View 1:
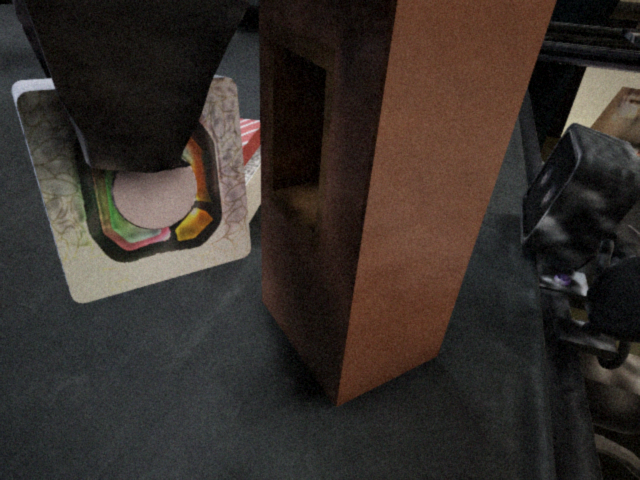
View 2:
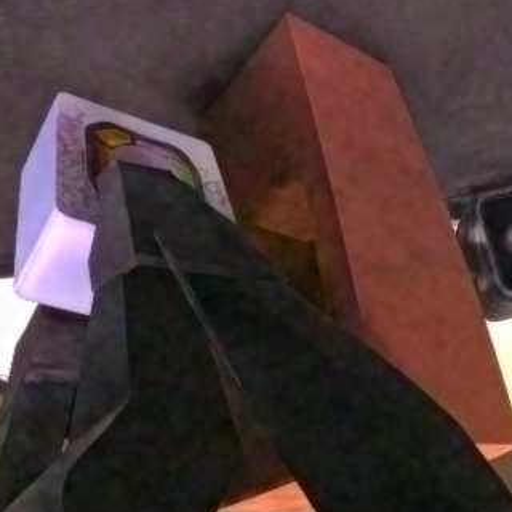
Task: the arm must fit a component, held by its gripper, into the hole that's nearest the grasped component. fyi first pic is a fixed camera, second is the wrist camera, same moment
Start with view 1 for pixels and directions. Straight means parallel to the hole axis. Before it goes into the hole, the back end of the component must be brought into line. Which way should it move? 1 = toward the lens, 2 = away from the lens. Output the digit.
2
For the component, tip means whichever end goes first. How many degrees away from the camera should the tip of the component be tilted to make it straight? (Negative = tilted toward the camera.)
-3°
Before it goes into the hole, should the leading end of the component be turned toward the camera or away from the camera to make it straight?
toward
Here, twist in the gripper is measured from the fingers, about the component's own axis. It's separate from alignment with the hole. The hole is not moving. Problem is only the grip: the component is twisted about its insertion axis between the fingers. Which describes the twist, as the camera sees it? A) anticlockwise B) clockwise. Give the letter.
A
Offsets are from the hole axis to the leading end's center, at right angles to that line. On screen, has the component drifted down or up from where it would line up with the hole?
Down
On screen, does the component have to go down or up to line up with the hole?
Up
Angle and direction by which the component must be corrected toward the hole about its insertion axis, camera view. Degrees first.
12° clockwise
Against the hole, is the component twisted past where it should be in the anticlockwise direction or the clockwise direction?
anticlockwise
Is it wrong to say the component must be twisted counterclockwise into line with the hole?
Yes
